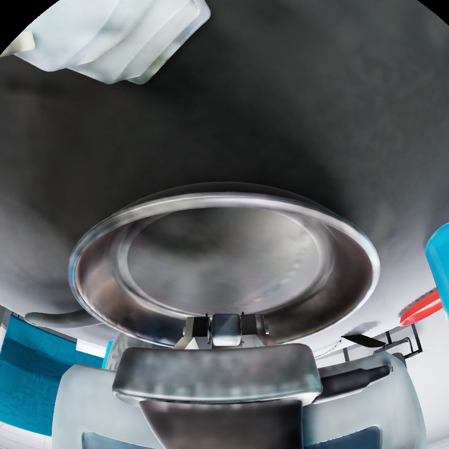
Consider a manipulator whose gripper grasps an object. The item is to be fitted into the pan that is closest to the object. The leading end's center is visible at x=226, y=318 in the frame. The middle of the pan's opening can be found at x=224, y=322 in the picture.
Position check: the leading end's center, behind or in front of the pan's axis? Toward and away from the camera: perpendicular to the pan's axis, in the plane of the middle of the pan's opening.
In front
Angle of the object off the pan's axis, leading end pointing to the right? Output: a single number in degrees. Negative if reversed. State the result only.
+1
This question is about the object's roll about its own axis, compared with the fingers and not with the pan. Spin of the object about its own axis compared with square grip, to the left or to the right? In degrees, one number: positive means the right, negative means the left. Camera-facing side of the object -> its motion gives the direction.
+5
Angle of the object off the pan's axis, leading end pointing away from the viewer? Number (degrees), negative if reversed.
+9
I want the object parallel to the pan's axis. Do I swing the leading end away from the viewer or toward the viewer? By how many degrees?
Toward, 9°
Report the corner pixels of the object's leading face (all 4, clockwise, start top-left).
x=212, y=312, x=239, y=311, x=238, y=323, x=213, y=323
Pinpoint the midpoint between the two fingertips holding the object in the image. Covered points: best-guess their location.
x=225, y=320
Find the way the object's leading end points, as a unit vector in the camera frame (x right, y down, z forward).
[-0.05, -0.68, 0.73]
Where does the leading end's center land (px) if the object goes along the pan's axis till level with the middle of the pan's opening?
x=225, y=313
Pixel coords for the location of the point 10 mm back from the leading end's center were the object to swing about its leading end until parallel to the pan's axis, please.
x=226, y=331
